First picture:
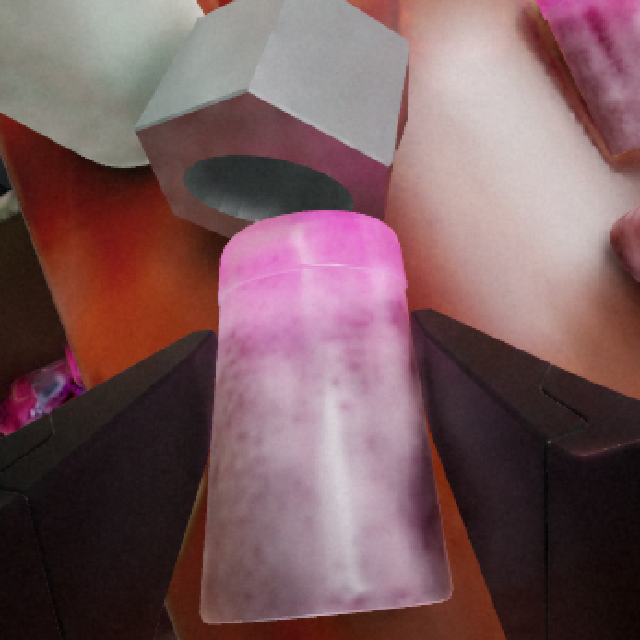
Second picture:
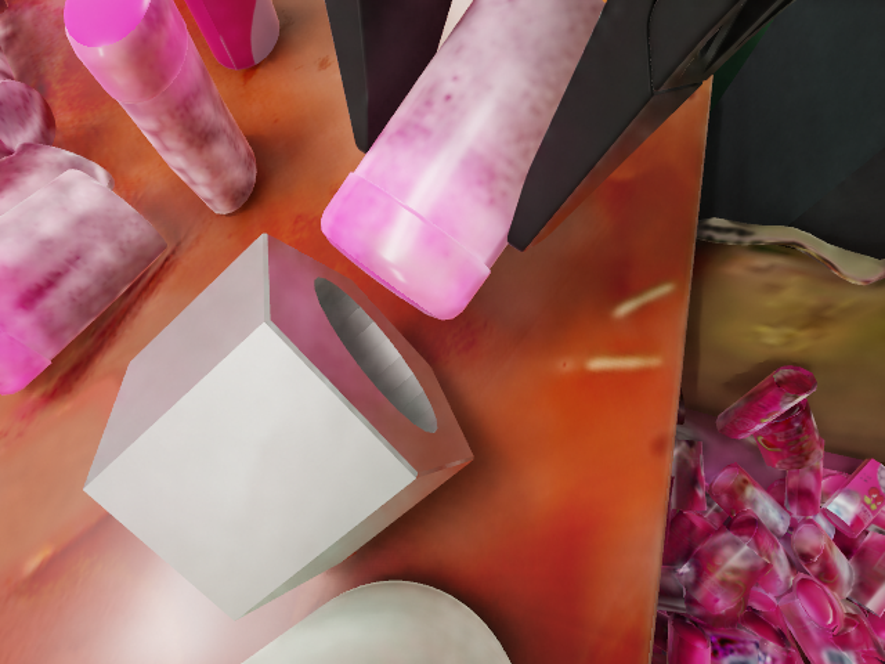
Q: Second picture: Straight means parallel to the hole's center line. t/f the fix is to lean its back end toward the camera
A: true

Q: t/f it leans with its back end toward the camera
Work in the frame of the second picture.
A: false

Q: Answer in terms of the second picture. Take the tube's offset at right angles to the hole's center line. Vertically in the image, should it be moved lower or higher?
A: Lower

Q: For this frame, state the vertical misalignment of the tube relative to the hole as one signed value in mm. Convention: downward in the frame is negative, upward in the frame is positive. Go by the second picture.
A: +10.7 mm

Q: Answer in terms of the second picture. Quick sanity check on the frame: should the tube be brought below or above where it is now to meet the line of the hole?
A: Below

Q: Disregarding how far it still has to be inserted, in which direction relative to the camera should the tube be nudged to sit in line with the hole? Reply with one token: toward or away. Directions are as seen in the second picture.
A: toward

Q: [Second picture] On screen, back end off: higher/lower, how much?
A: Higher, 13°

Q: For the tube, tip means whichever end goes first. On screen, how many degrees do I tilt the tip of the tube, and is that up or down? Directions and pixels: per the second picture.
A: 13°, up

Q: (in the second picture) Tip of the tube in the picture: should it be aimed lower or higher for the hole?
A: higher
